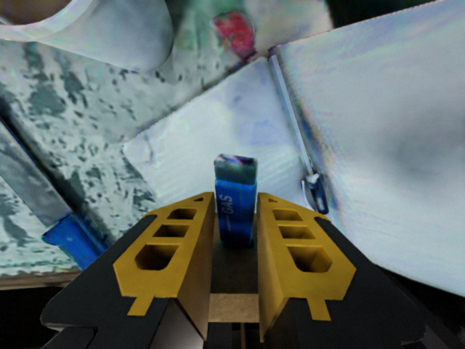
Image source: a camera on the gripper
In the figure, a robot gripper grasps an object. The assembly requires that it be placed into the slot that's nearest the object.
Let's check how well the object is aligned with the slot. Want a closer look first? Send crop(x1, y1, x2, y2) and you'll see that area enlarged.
crop(180, 110, 320, 250)
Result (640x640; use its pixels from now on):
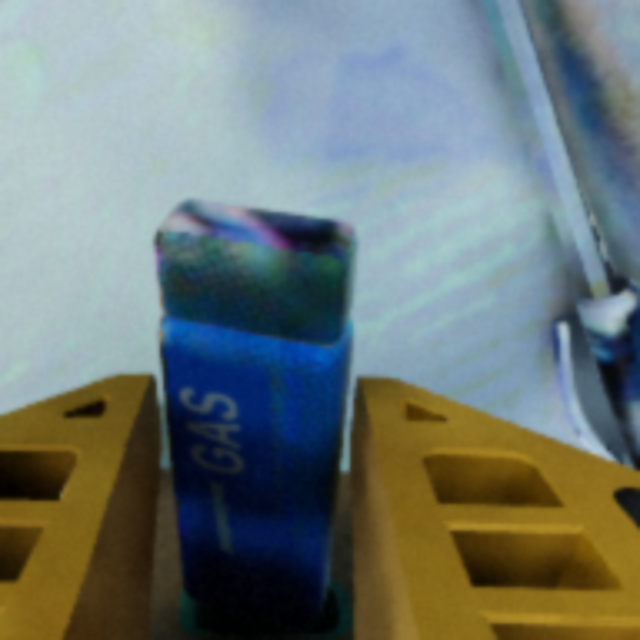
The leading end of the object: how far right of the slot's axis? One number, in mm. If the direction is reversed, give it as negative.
-1.7
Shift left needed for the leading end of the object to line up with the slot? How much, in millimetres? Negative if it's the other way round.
-1.7
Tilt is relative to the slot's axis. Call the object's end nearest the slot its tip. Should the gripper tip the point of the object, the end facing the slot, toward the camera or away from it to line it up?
Toward the camera
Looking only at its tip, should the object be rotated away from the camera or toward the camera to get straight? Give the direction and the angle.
Toward the camera, 17°
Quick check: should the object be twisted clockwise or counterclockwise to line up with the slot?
counterclockwise
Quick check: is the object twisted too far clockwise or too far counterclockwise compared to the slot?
clockwise
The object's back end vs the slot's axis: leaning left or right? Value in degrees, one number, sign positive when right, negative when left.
-1
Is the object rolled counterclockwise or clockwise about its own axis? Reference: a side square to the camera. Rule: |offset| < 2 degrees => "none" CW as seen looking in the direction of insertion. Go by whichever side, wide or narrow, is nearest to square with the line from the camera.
Clockwise
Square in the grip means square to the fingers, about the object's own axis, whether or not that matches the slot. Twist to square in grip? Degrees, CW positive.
-15°
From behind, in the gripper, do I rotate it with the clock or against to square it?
against
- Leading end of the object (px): [254, 594]
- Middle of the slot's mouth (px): [265, 605]
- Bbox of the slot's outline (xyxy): [191, 580, 339, 633]
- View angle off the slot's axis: 48 degrees
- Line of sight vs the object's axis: 32 degrees
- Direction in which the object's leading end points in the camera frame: [0.01, 0.81, 0.59]
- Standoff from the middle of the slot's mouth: 1.9 mm
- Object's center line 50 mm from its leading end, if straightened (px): [264, 289]
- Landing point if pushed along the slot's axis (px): [254, 604]
